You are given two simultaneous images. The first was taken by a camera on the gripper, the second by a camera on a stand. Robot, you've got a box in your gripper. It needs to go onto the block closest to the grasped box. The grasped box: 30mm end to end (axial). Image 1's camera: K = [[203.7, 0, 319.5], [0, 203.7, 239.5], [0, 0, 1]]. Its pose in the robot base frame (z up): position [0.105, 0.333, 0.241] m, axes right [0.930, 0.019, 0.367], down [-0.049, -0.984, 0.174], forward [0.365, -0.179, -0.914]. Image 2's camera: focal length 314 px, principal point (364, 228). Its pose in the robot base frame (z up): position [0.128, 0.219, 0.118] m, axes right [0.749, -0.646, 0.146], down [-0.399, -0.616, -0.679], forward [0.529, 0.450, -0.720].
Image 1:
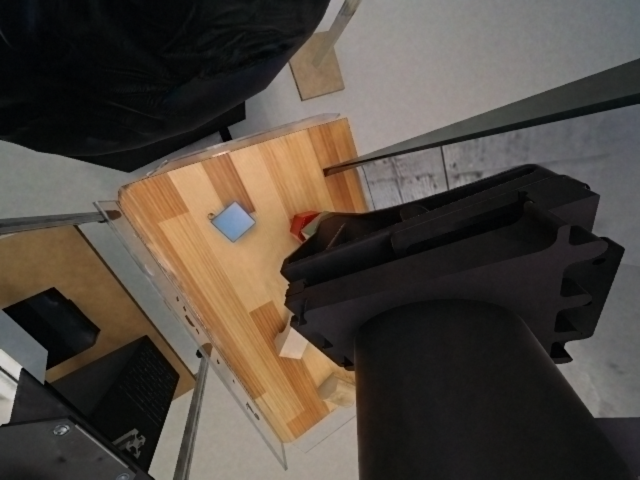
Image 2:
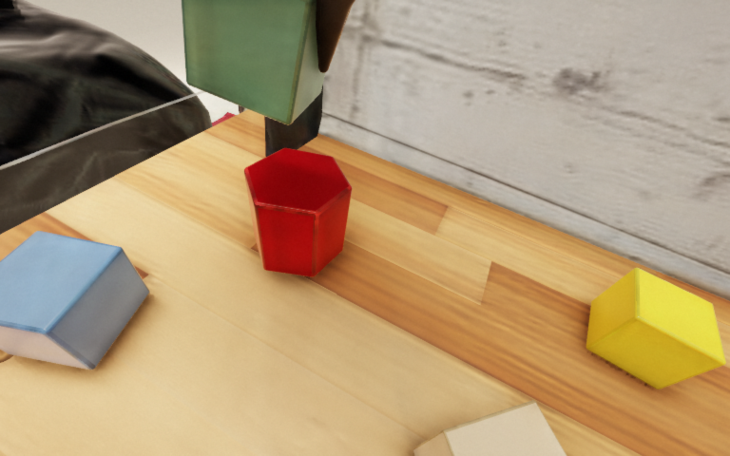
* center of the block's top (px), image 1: (317, 231)
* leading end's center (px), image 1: (320, 232)
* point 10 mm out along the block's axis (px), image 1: (320, 232)
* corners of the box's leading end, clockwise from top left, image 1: (299, 230), (324, 209), (338, 234), (316, 254)
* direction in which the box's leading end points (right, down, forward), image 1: [-0.51, -0.24, 0.83]
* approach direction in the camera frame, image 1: [-0.37, -0.17, 0.91]
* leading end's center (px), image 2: (261, 90)
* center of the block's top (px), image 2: (298, 176)
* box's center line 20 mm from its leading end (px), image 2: (268, 14)
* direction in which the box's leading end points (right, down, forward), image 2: [-0.31, 0.68, 0.66]
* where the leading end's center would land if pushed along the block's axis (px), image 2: (269, 179)
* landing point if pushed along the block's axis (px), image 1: (308, 228)
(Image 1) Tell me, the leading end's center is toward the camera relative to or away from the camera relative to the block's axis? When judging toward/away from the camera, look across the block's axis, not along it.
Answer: toward
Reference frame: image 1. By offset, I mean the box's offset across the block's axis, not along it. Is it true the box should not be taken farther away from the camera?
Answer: No
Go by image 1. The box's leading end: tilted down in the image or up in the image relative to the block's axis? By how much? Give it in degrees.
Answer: up, 1°
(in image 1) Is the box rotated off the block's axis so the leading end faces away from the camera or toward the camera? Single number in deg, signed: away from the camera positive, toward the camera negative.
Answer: -10
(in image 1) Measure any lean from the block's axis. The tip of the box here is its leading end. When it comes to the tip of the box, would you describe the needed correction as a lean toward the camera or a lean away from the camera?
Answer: Away
